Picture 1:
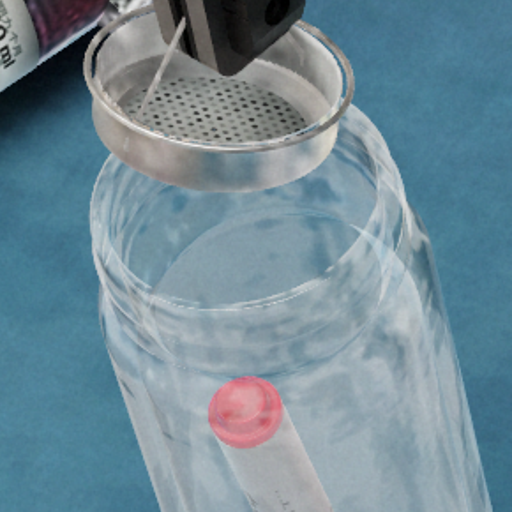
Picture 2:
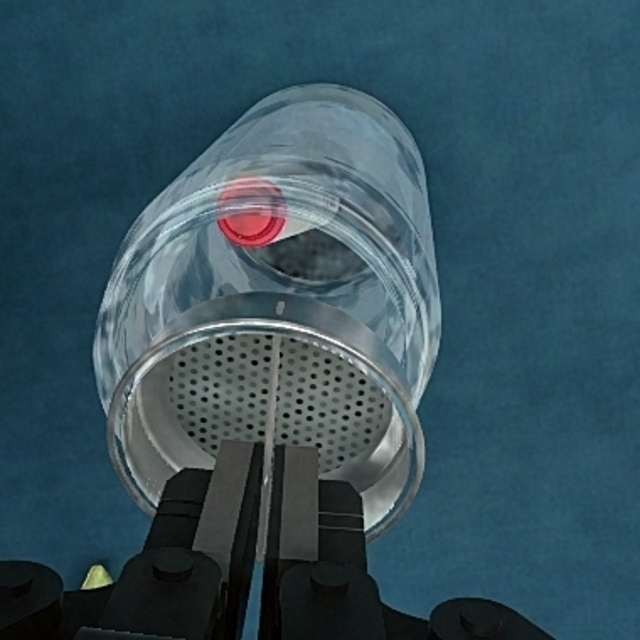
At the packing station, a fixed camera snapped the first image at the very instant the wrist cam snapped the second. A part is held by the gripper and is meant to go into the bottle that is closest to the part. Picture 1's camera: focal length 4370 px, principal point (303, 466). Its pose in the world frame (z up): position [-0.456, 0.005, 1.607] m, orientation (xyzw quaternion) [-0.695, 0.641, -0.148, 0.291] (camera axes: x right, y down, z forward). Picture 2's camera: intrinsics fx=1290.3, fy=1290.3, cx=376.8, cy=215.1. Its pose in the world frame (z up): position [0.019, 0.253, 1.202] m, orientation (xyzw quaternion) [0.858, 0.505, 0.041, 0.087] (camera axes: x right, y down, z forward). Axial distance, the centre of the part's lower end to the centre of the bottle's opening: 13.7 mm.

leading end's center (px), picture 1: (213, 131)
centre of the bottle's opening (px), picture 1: (240, 192)
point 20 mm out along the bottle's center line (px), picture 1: (221, 124)
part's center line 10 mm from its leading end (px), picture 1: (218, 87)
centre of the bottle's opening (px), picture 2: (257, 362)
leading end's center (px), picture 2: (276, 396)
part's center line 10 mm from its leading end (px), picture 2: (267, 436)
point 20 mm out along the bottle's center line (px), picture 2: (244, 399)
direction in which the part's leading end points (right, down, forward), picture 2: [0.07, -0.52, 0.85]
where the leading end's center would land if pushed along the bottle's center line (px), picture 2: (283, 371)
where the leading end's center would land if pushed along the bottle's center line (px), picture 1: (227, 178)
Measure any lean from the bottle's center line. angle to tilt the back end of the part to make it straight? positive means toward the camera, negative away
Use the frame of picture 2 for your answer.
+20°
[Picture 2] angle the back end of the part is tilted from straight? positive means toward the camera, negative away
-20°
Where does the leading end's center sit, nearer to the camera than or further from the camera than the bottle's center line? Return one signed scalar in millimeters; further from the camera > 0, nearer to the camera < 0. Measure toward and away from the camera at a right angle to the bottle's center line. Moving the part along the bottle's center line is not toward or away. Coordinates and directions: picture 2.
+0.2
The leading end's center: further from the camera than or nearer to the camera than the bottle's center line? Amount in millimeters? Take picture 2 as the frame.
further, 0.2 mm
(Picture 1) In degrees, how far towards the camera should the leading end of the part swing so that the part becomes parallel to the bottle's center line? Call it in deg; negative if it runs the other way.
-11
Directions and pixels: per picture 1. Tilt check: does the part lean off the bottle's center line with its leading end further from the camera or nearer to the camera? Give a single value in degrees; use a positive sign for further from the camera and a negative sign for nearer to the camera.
-11
